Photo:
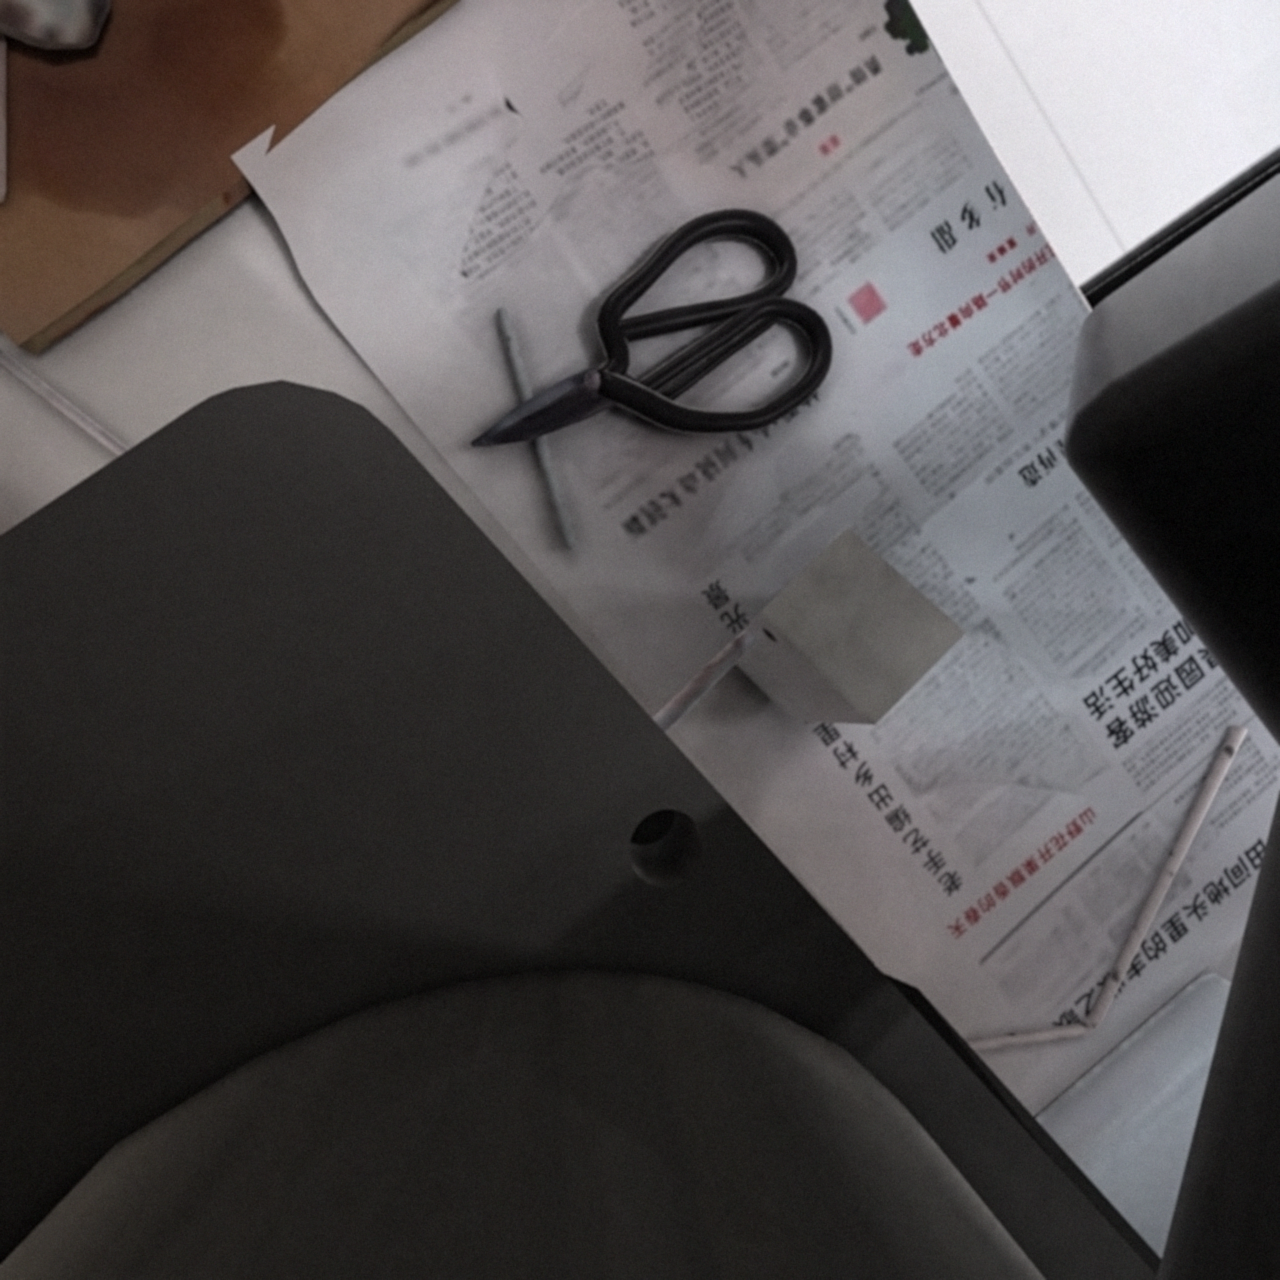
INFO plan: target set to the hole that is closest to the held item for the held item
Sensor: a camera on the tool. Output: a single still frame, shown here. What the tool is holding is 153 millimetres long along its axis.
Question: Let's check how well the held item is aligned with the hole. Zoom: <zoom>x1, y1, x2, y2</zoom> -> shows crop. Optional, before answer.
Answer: <zoom>670, 580, 790, 700</zoom>
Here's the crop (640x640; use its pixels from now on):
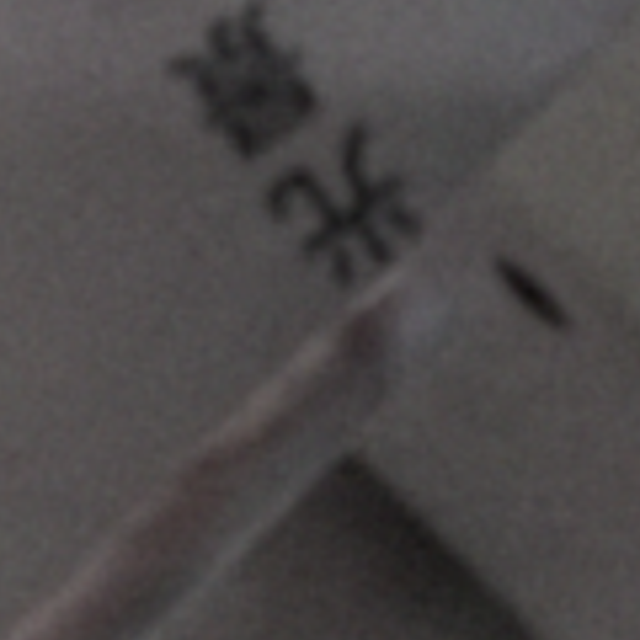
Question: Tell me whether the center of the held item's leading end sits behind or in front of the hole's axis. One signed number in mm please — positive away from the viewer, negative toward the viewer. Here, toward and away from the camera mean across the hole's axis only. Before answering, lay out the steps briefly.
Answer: Leading end at (426, 305), hole at (531, 295)
Gap along the axis ≈ 5.7 mm
Pushed straight in, it lands at (505, 228)
Its miss has a component of 29.9 px toward the viewer
Scale that way ≈ 5.03 px/mm
Offset = 29.9 / 5.03 = 5.9 mm
Answer: -5.9
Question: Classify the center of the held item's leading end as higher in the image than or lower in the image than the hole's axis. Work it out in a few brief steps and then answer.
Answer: Leading end at (426, 305), hole at (531, 295)
Gap along the axis ≈ 5.7 mm
Pushed straight in, it lands at (505, 228)
Its miss has a component of 65.7 px toward the top of the picture
Scale that way ≈ 19.35 px/mm
Offset = 65.7 / 19.35 = 3.4 mm
Answer: Higher
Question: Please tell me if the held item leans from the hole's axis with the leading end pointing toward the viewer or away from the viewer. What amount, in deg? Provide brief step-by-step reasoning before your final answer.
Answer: Leading end at (426, 305)
10 mm back along its center line: (291, 438)
If it were straight, that would be at (287, 440)
The difference has a component of 3.0 px toward the viewer
At about 3.03 px/mm, that's 3.0 / 3.03 = 1.0 mm
Its tail end leans asin(1.0 / 10) = 6° that way, so its leading end points away from the viewer
Answer: 6° away
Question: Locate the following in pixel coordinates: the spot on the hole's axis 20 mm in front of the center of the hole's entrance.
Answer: (265, 554)
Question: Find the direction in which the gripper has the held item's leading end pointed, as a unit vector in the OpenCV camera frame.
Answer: [0.72, -0.67, 0.16]
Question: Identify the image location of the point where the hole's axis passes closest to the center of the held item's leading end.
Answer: (455, 369)
